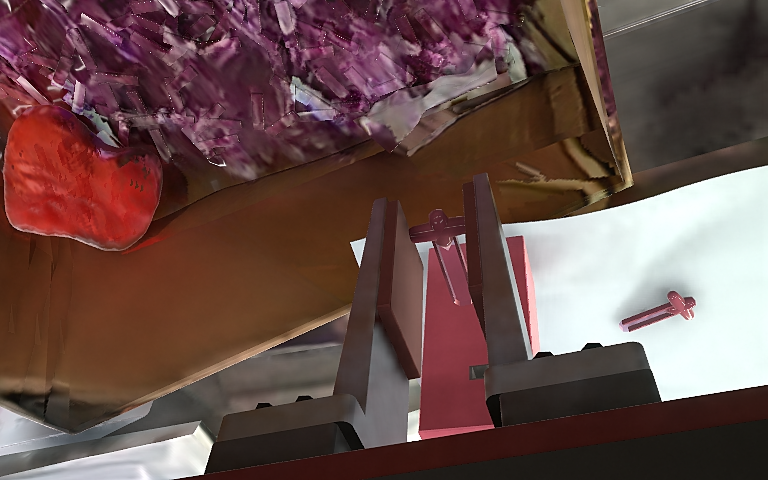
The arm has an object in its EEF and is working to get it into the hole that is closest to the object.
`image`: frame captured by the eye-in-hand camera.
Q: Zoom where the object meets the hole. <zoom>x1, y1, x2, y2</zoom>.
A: <zoom>380, 200, 630, 450</zoom>
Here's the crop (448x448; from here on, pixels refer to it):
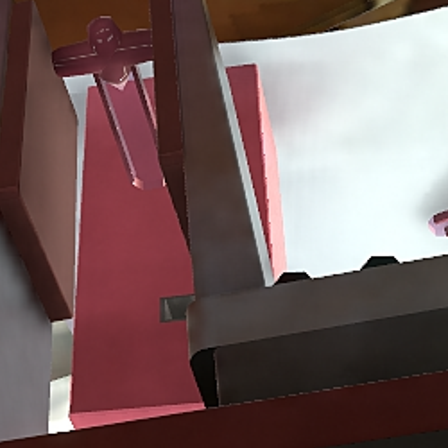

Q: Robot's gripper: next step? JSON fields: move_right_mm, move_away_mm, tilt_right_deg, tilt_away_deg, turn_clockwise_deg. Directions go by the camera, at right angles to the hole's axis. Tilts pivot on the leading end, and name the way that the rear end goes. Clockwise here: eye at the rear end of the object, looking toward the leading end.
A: {"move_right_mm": -0.7, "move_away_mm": 1.8, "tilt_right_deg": 0, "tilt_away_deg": -9, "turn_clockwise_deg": 1}

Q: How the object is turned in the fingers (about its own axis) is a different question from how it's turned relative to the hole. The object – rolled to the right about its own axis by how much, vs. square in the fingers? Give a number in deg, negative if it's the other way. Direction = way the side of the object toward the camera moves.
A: -2

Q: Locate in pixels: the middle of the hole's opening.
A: (189, 307)

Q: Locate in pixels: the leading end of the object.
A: (153, 184)

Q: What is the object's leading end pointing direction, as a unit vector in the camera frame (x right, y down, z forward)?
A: [0.31, 0.80, 0.52]

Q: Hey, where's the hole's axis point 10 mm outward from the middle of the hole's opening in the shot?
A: (178, 272)

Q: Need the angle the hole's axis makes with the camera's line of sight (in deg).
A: 37 degrees

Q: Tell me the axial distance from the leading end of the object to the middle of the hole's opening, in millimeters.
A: 34.6 mm

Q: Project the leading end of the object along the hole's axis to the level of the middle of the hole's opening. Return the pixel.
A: (196, 314)

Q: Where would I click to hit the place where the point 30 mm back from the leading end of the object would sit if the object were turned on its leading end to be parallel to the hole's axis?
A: (108, 46)
